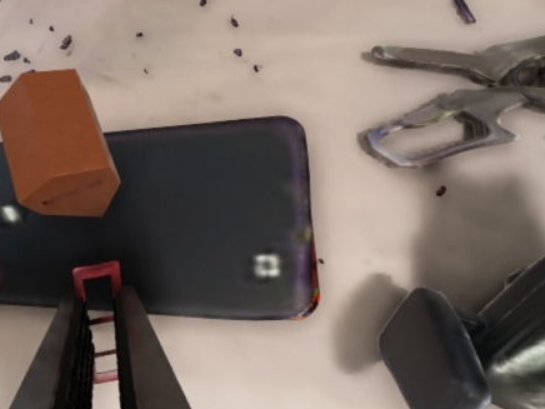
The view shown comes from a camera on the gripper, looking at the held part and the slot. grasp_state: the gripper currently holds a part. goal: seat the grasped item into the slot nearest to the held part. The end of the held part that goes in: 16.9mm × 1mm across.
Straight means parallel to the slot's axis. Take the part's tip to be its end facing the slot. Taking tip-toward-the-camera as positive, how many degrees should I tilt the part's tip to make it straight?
-14 degrees
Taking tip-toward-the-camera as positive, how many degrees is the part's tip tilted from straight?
14 degrees
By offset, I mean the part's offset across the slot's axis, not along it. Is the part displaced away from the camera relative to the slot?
Yes
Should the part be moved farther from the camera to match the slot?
No
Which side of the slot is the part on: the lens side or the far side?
the far side
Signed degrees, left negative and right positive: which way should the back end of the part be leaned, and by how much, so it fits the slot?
+7°
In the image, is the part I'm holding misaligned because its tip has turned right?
Yes
